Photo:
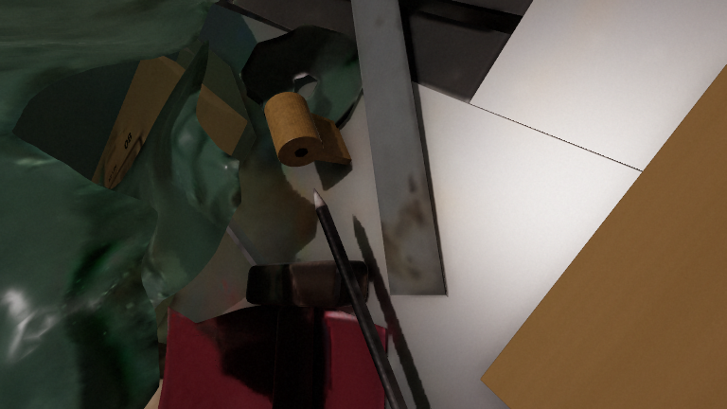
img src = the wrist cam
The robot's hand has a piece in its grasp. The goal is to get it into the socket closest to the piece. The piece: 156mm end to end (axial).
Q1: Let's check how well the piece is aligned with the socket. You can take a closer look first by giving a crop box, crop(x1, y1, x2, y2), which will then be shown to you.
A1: crop(230, 120, 350, 240)
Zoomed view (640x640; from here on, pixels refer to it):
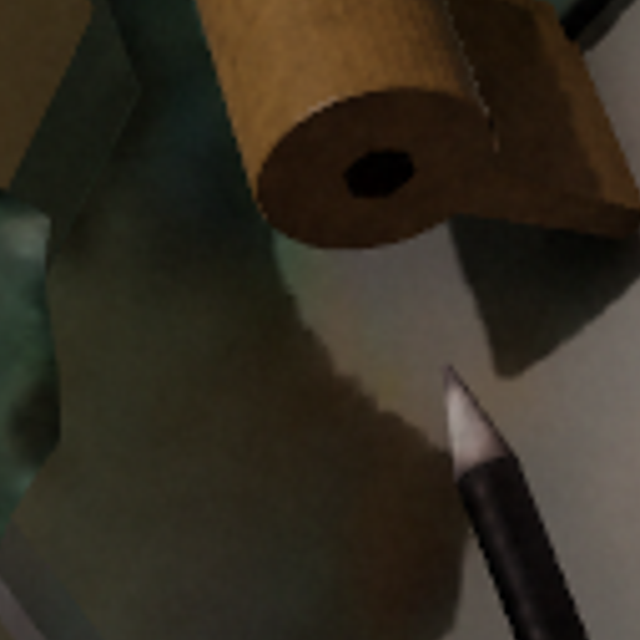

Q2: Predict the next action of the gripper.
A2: Tilt the piece's back end 2° left and 7° toward the camera, pivoting on its leading end. Shift the piece 2 mm away from the camera. Then guide it straight in.
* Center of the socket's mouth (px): (378, 173)
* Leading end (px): (445, 365)
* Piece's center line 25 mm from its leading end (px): (531, 587)
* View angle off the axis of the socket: 52°
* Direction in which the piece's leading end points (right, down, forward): [-0.38, -0.87, 0.31]
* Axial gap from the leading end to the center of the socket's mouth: 26 mm
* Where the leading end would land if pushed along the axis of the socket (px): (377, 164)
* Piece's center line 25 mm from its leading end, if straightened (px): (518, 580)
